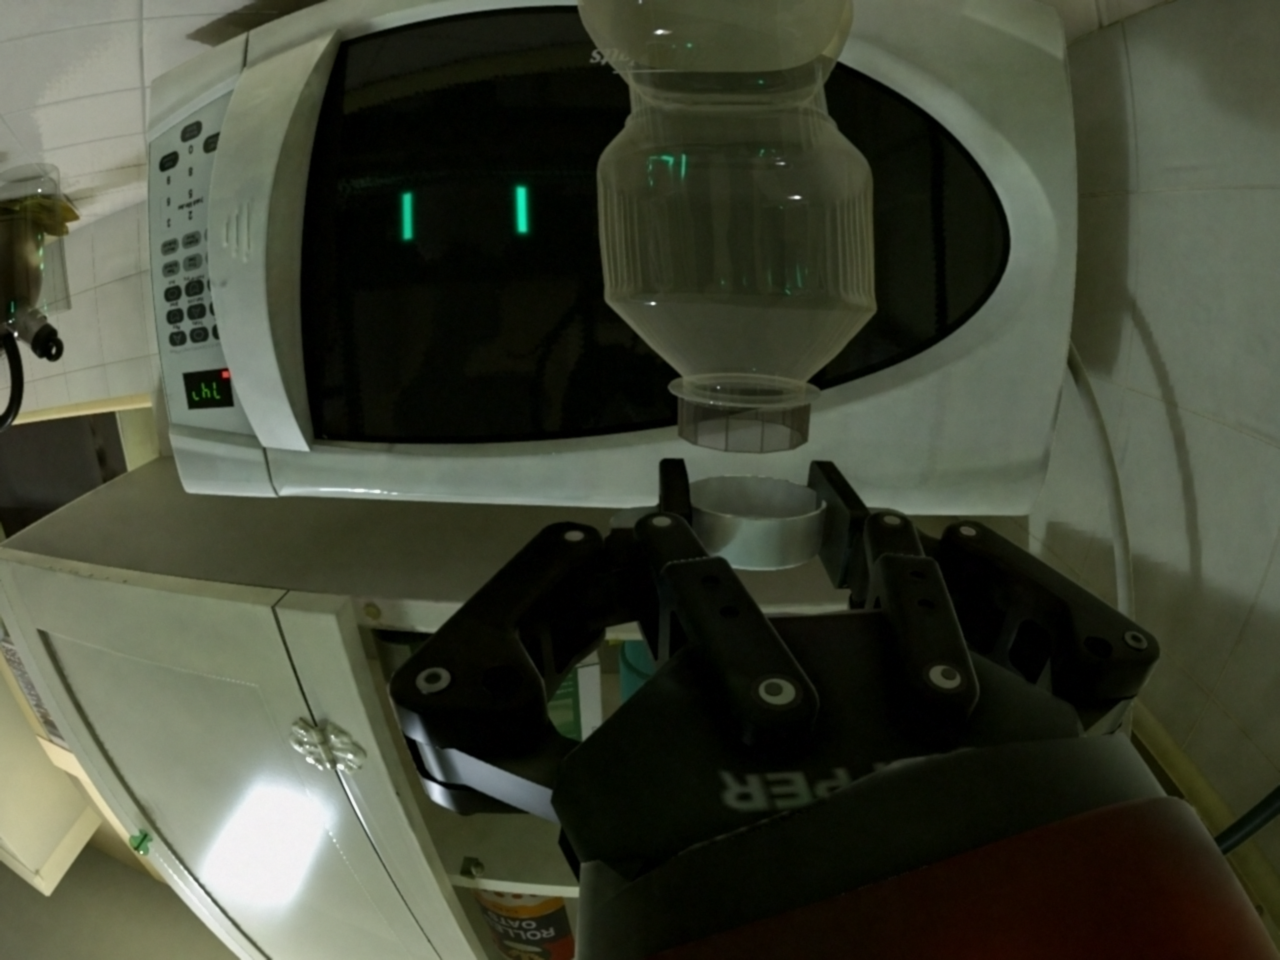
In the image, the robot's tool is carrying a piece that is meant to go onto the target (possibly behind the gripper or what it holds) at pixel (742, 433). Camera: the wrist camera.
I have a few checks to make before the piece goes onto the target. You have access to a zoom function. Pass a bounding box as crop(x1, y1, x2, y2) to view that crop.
crop(640, 370, 900, 630)
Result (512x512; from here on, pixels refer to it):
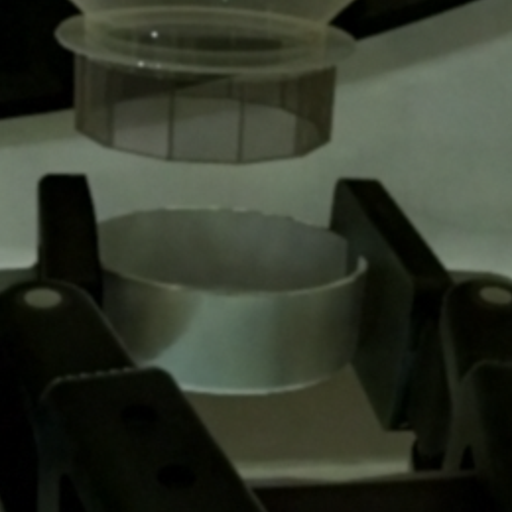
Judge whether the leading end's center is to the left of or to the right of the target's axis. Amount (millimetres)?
4 mm right
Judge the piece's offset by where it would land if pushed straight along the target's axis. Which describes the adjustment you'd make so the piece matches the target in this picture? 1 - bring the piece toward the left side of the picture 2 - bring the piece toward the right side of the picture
1
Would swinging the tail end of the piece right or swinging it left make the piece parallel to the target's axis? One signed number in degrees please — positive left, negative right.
-0.4
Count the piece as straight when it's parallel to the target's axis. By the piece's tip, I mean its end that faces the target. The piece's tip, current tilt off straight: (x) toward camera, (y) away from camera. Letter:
y
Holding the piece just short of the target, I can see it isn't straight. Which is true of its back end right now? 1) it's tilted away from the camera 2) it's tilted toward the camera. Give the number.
2
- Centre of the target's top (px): (202, 125)
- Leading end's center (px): (223, 245)
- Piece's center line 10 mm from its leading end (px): (218, 313)
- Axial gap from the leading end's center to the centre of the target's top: 17 mm
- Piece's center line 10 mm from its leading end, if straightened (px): (219, 311)
